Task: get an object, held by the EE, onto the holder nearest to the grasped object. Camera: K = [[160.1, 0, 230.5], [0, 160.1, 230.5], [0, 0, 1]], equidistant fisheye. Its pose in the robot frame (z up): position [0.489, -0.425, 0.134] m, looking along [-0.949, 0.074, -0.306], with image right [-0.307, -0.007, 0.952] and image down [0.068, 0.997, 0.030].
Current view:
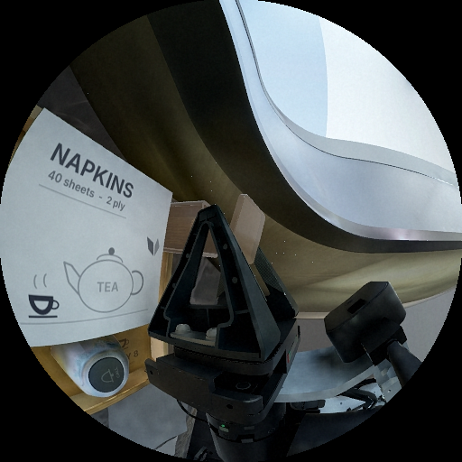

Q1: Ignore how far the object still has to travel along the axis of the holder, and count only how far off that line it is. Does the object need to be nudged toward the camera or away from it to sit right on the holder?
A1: Away from it
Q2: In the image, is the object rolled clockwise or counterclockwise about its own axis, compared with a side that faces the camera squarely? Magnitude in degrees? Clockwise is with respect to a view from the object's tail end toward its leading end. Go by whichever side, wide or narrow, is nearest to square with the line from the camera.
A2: Clockwise, 11°
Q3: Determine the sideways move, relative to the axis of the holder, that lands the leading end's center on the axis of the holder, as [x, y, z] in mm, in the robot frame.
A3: [-10.7, 1.4, 0.0]
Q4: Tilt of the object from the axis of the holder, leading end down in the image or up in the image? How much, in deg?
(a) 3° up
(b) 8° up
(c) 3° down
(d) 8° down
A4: b
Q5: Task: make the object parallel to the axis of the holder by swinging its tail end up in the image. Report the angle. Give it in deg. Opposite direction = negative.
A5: 8
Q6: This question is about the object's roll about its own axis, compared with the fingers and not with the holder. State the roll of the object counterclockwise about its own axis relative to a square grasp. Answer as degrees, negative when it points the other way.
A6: -1
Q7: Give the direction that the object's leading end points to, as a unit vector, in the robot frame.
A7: [-0.26, -0.11, -0.96]
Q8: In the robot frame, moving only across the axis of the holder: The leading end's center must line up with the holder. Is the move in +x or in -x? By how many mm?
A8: -x, 10.7 mm
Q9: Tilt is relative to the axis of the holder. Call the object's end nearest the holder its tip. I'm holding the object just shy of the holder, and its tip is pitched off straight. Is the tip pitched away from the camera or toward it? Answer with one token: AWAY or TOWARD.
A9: AWAY
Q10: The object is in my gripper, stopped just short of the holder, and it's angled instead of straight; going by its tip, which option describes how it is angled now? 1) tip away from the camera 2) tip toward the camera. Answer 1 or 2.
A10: 1
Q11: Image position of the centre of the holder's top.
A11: (211, 231)
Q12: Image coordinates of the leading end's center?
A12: (245, 232)
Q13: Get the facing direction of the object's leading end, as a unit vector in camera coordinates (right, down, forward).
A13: [-0.83, -0.16, 0.53]
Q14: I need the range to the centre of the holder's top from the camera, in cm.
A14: 12.5 cm
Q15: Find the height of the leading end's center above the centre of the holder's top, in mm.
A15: 29.4 mm
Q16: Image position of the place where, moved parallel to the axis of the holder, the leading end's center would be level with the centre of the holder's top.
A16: (204, 230)
